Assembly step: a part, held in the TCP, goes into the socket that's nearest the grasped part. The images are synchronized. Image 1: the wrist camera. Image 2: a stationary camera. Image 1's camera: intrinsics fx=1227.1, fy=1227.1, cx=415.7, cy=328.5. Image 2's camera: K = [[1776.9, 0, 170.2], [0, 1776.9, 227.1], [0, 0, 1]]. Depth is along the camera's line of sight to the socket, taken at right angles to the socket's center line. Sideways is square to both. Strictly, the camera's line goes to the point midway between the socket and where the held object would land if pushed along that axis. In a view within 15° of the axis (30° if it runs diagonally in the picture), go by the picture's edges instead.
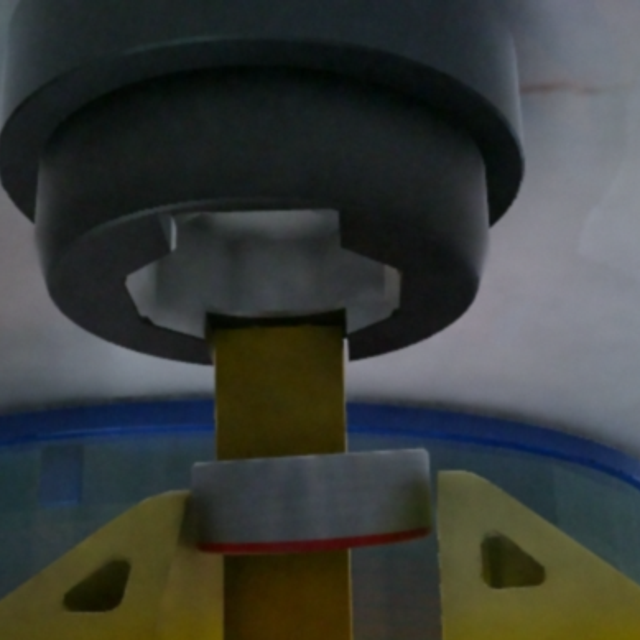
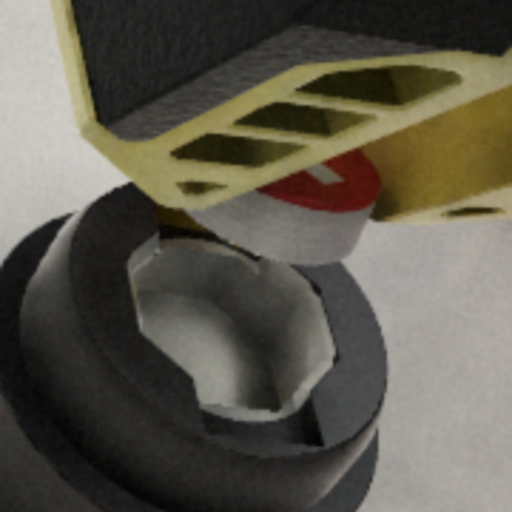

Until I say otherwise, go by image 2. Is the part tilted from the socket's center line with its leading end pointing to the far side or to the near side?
near side

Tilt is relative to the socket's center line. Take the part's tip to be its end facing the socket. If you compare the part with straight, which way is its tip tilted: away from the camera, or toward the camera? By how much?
Toward the camera, 12.0 degrees
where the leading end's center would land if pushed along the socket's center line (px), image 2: [201, 297]
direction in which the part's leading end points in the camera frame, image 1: [-0.06, -0.99, 0.09]
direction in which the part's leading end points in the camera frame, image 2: [-0.33, 0.83, 0.46]
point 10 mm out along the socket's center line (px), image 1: [264, 389]
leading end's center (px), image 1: [310, 455]
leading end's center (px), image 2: [262, 209]
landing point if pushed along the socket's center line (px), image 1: [308, 301]
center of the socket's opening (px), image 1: [264, 290]
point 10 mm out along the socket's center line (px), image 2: [276, 267]
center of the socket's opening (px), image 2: [237, 321]

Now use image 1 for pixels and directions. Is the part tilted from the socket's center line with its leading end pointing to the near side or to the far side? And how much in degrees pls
15.9° to the near side

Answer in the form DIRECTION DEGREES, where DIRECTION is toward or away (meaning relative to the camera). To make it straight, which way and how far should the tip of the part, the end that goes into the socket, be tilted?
away 15.9
